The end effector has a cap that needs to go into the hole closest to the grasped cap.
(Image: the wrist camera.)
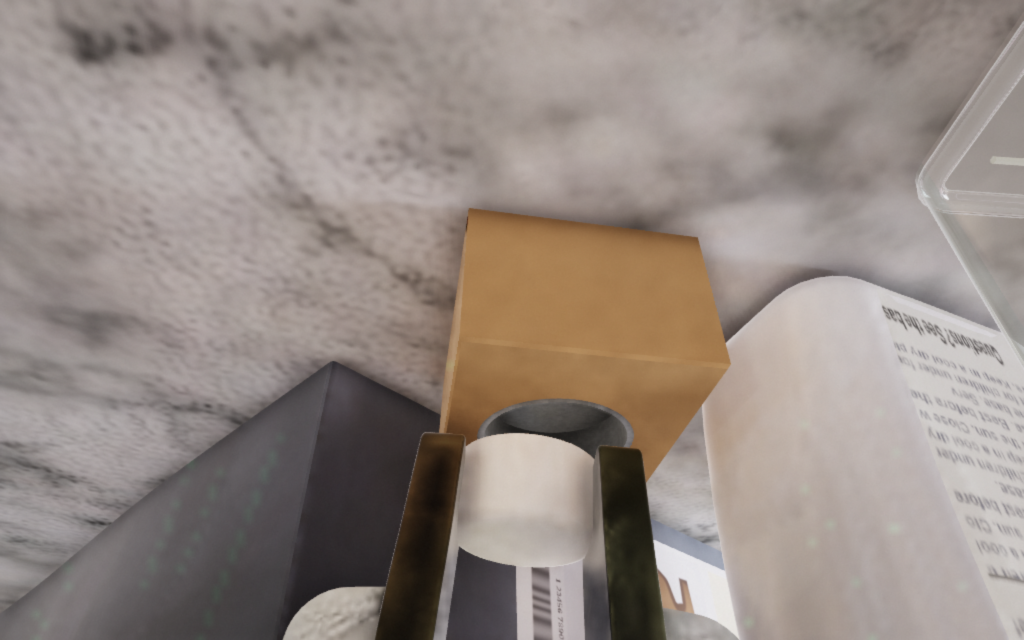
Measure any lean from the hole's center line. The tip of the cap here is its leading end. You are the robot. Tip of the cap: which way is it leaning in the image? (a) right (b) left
a
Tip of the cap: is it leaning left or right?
Right.
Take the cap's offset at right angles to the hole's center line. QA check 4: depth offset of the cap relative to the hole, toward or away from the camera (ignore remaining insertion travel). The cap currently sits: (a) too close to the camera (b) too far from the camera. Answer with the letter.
b
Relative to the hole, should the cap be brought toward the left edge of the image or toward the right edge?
It should be brought toward the right edge.
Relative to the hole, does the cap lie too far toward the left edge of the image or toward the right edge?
It lies too far toward the left edge.
